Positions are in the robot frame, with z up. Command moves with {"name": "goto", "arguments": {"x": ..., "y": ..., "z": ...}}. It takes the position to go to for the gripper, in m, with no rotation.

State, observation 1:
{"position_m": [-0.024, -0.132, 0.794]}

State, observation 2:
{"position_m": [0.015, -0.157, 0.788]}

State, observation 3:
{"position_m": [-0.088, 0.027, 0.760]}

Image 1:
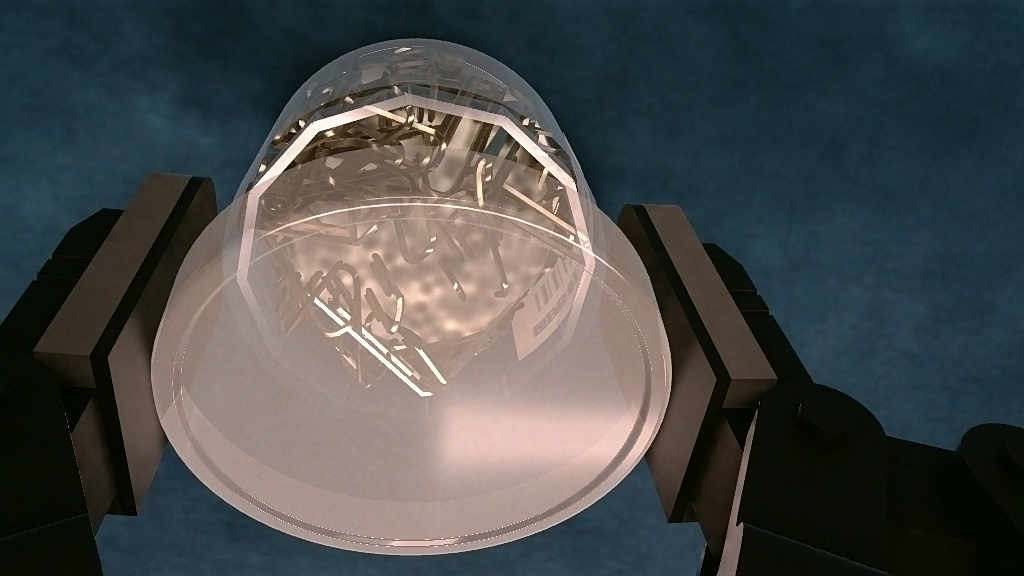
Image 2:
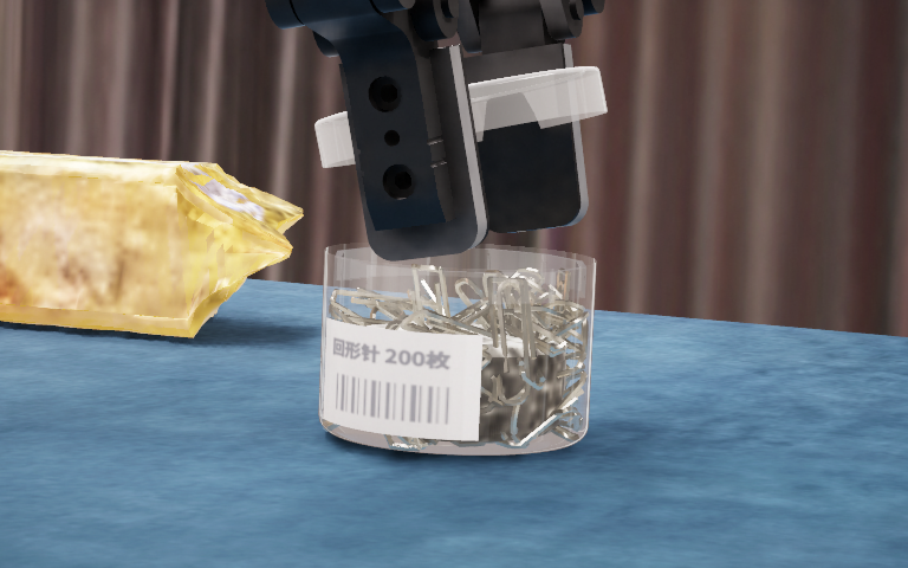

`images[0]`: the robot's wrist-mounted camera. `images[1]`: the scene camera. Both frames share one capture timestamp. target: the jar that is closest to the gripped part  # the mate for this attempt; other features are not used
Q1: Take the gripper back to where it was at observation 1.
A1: {"name": "goto", "arguments": {"x": -0.024, "y": -0.132, "z": 0.794}}
